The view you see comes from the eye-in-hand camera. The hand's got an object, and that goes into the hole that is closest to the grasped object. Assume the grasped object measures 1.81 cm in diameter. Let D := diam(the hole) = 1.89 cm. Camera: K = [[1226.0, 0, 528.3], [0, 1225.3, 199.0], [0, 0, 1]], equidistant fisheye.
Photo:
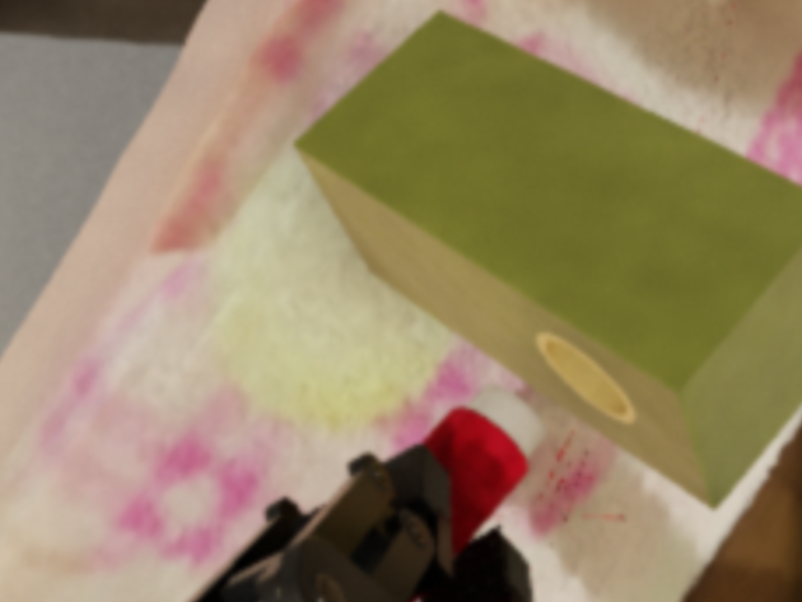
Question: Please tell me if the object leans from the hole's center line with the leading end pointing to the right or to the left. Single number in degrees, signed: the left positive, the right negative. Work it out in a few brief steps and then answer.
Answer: Leading end at [515, 411]
10 mm back along its center line: [481, 450]
If it were straight, that would be at [478, 451]
The difference has a component of 1.7 px to the right
At about 5.53 px/mm, that's 1.7 / 5.53 = 0.3 mm
Its rear end leans asin(0.3 / 10) = 2° that way, so its leading end points to the left
Answer: 2

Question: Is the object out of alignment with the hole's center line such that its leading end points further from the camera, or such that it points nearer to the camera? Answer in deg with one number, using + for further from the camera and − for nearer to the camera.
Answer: 9

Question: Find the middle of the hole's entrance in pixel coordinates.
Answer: [585, 378]

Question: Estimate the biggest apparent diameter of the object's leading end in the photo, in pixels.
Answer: 79

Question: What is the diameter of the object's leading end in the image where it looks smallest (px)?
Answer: 27

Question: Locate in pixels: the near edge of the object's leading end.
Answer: [524, 400]

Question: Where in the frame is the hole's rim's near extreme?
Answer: [595, 368]

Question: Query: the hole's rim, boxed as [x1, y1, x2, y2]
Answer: [545, 340, 626, 415]

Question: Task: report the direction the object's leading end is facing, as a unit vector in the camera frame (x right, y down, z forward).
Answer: [0.61, -0.64, 0.47]

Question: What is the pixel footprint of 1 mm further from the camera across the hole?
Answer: 1.5

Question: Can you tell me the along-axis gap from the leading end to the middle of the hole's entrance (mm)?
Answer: 10.5

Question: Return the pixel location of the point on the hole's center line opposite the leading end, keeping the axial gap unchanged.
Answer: [546, 421]

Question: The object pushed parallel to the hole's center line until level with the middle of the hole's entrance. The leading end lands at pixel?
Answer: [552, 371]
